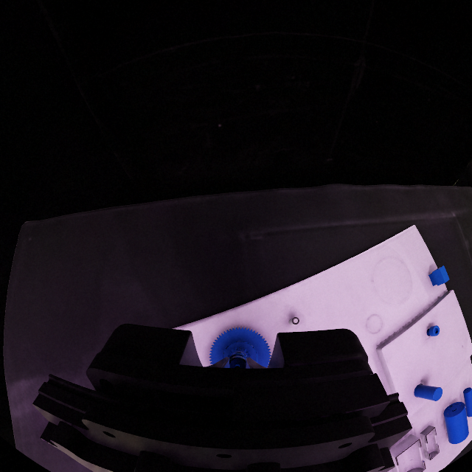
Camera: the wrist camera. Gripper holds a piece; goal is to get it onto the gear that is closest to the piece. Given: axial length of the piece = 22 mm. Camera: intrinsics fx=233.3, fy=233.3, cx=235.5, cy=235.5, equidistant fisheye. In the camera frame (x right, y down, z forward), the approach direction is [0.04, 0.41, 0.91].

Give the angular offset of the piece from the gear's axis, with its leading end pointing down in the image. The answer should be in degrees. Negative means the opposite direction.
-4

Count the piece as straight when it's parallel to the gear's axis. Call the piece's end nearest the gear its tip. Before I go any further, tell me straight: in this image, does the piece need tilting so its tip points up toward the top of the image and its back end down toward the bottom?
No

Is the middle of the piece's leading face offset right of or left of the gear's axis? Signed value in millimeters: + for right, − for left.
0.2

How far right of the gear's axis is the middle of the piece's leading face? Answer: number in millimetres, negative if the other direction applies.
0.2

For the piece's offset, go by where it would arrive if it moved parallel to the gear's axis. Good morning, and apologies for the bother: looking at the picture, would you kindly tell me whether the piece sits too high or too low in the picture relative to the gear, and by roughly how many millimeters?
Too high, by 2.0 mm
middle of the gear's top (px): (238, 360)
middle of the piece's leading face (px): (238, 362)
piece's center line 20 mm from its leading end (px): (237, 367)
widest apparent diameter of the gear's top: 18 px
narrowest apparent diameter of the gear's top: 17 px
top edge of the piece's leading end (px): (237, 353)
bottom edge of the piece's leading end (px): (238, 371)
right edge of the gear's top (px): (247, 360)
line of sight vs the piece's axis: 11 degrees
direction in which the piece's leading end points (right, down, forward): [0.03, 0.34, 0.94]
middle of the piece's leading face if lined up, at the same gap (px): (237, 365)
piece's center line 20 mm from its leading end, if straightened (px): (237, 365)
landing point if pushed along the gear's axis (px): (239, 358)
